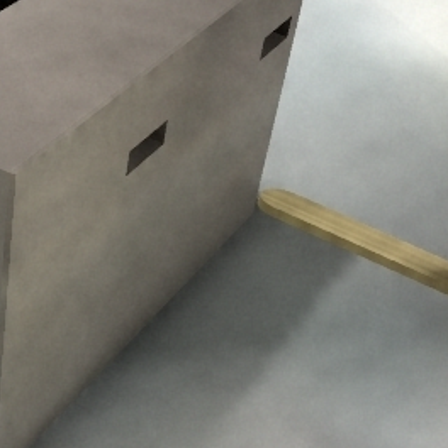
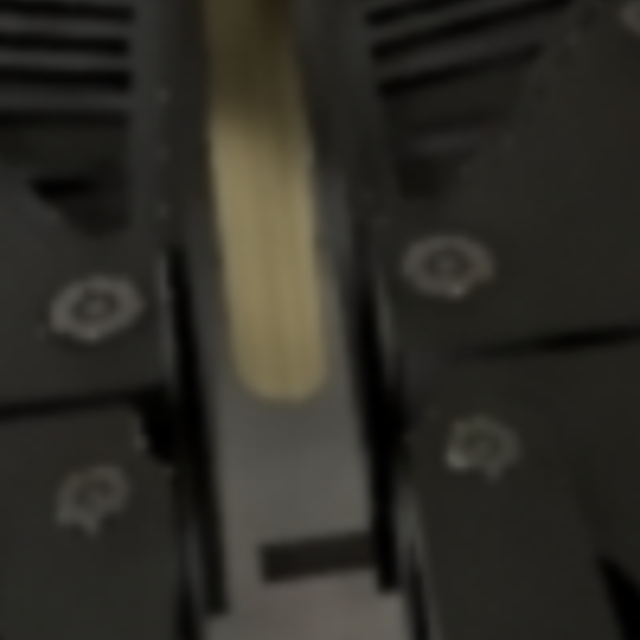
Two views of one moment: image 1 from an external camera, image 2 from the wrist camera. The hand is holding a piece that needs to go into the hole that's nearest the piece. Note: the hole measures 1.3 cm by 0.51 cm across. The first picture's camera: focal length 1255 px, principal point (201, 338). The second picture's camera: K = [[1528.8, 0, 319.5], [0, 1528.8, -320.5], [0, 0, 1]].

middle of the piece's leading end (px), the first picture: (261, 195)
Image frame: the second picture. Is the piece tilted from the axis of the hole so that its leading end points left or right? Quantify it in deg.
1° left
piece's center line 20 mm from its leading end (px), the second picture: (268, 234)
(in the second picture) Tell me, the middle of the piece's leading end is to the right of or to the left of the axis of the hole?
left
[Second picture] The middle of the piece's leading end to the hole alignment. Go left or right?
right
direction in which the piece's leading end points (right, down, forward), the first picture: [-0.86, -0.42, 0.28]
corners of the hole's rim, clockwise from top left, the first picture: (129, 151), (167, 119), (163, 144), (125, 176)
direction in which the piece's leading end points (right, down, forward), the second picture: [0.07, 0.95, 0.31]
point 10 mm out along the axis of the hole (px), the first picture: (197, 170)
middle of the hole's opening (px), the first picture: (147, 147)
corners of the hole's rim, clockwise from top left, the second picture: (257, 545), (374, 528), (379, 567), (259, 585)
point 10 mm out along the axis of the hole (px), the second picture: (309, 483)
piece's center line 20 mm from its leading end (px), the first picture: (368, 242)
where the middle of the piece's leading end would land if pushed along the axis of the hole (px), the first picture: (151, 145)
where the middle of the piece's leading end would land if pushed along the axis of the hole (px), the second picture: (303, 555)
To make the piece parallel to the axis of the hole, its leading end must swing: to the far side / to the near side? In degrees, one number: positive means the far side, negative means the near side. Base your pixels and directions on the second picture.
-1
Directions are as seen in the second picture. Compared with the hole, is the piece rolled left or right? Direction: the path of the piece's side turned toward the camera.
left
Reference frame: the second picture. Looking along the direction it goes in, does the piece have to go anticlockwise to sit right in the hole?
Yes
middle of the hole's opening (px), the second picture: (317, 556)
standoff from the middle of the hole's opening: 22 mm
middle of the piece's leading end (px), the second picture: (284, 393)
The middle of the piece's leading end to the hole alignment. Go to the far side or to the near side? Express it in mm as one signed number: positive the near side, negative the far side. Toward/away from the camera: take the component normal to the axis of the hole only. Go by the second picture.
0
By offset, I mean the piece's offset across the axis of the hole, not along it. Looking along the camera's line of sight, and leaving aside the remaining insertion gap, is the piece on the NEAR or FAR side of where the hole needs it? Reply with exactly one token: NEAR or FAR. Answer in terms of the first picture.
FAR
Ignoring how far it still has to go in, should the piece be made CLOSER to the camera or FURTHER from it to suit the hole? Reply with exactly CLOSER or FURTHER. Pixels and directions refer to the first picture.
CLOSER
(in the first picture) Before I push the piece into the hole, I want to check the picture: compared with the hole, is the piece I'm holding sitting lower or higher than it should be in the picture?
higher
